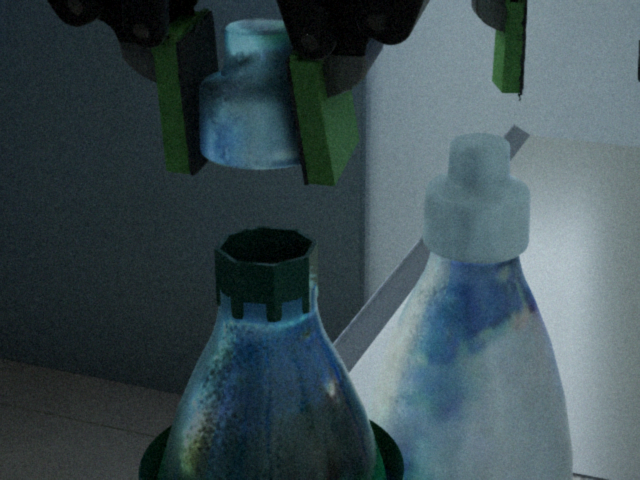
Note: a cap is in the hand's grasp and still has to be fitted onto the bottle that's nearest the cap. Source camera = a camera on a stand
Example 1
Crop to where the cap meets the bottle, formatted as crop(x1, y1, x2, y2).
crop(140, 0, 470, 330)
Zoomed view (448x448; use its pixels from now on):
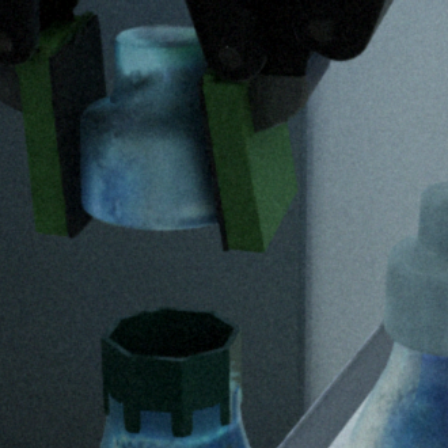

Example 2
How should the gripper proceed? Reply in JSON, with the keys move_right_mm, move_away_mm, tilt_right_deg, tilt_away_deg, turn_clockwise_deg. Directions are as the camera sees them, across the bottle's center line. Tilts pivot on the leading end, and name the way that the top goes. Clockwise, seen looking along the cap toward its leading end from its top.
{"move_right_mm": 0.6, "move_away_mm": -7.5, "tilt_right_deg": 0, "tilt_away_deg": -1, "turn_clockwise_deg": 0}
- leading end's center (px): [166, 205]
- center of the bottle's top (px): [171, 332]
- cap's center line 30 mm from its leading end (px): [163, 62]
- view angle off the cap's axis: 72.2°
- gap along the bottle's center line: 25.3 mm
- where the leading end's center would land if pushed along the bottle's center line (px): [168, 319]
